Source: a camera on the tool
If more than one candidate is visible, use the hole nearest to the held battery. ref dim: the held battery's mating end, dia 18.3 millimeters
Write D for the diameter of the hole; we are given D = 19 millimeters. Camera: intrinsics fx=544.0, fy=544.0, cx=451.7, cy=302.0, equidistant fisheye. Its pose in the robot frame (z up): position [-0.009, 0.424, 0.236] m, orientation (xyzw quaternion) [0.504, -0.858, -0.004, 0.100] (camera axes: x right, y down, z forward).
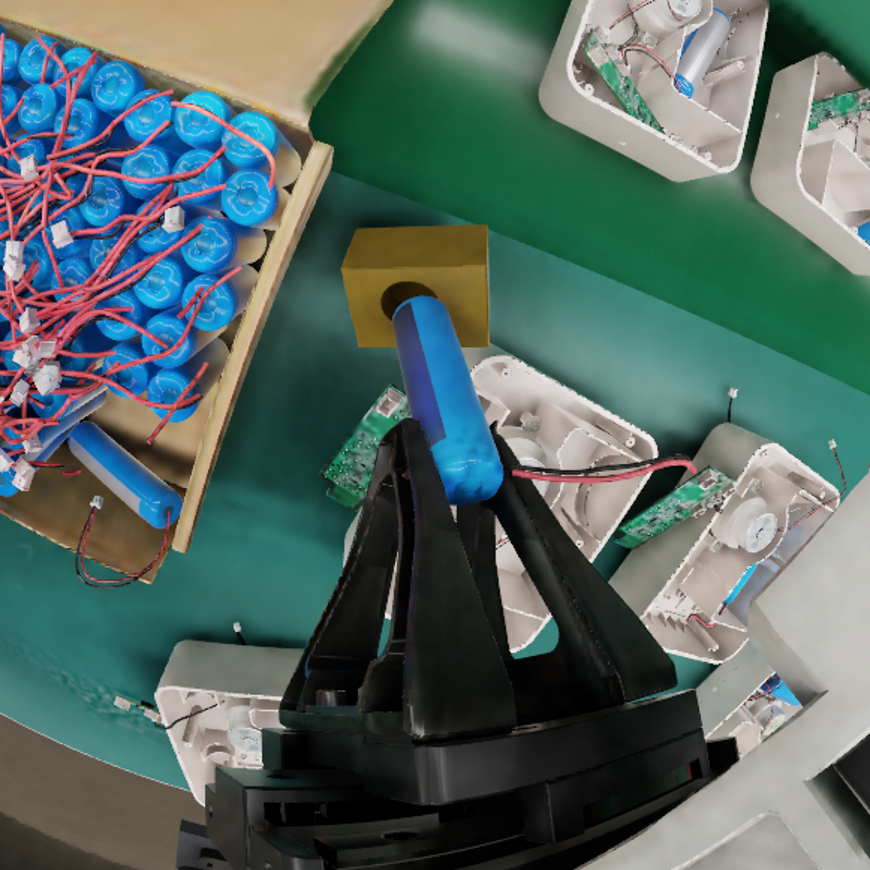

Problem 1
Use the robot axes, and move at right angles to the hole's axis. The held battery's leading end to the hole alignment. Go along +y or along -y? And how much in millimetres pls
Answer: +y, 2.0 mm
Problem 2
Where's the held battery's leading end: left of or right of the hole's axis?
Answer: Right
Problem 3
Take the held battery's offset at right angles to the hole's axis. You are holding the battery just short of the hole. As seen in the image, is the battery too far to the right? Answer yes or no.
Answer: Yes
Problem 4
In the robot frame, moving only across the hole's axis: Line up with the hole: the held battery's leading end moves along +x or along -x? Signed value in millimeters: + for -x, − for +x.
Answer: -3.9
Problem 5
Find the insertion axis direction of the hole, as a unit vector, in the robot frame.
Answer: [0.37, -0.43, -0.82]
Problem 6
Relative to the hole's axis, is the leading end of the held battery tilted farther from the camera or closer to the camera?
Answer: Farther
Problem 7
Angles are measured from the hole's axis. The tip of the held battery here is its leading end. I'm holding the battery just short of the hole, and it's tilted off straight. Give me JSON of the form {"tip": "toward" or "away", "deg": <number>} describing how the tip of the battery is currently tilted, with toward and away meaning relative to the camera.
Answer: {"tip": "away", "deg": 6}
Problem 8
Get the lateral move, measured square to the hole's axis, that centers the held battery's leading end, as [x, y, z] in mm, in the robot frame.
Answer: [3.9, 2.0, 0.7]
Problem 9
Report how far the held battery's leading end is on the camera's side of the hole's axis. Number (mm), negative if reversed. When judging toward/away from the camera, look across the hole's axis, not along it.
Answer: -2.1
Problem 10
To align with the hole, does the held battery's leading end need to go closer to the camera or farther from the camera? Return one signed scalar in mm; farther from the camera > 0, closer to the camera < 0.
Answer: -2.1
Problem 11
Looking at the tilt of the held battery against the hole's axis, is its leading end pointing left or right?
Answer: Left
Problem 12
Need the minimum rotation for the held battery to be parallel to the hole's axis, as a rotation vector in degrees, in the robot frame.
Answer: [-14, 3, -8]
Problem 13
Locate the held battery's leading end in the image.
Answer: [420, 318]
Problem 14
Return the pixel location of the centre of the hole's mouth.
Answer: [410, 305]
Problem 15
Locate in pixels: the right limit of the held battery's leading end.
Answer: [447, 319]
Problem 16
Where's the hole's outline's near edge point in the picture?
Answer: [414, 281]
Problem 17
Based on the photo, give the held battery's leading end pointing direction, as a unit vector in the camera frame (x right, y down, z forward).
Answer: [-0.21, -0.57, 0.79]
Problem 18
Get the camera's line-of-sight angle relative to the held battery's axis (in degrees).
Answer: 38°
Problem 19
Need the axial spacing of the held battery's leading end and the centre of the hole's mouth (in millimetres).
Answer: 2.9 mm
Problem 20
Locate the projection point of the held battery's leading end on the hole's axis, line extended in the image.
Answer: [409, 311]
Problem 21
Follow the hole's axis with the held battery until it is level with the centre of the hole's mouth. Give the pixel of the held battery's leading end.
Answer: [421, 312]
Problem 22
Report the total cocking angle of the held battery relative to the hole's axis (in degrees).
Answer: 16°
